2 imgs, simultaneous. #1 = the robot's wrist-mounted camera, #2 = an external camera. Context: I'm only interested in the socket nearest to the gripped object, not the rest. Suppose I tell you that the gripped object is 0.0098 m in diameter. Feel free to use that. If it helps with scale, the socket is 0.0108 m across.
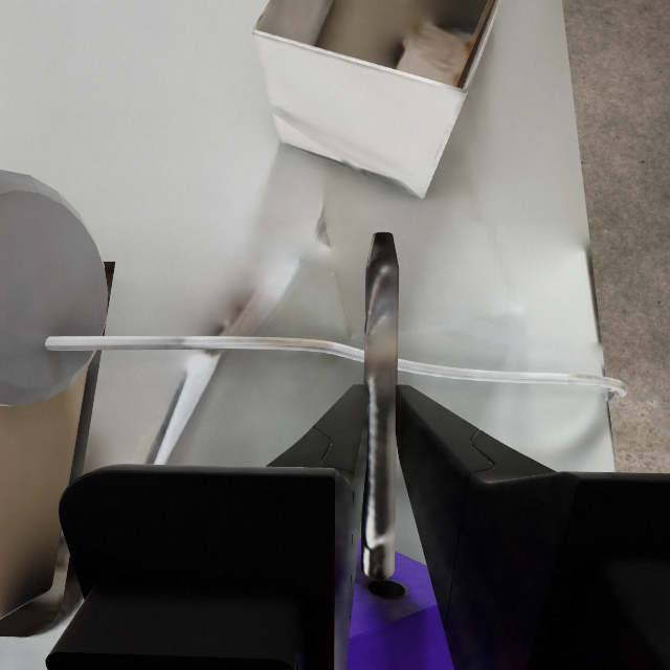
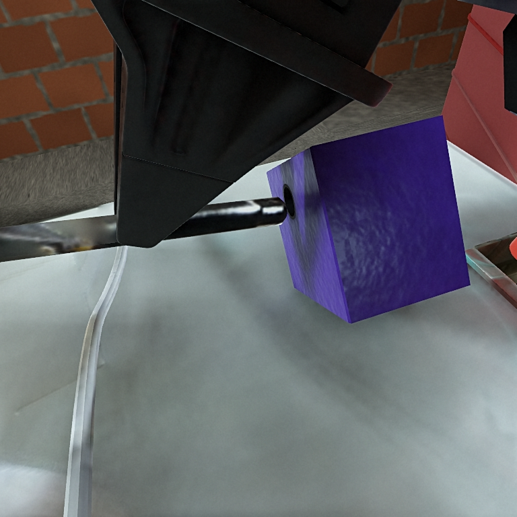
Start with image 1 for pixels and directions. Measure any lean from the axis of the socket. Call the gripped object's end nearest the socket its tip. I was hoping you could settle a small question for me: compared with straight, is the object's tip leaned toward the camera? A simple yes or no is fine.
No
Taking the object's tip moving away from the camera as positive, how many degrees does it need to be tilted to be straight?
-10°
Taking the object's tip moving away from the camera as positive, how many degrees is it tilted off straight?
10°
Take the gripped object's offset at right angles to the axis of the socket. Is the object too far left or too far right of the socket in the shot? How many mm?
Left, 2.7 mm
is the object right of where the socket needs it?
no
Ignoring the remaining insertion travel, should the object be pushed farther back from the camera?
No.
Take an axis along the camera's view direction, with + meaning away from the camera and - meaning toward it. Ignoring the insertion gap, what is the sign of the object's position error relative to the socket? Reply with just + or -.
+
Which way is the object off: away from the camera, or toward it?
away
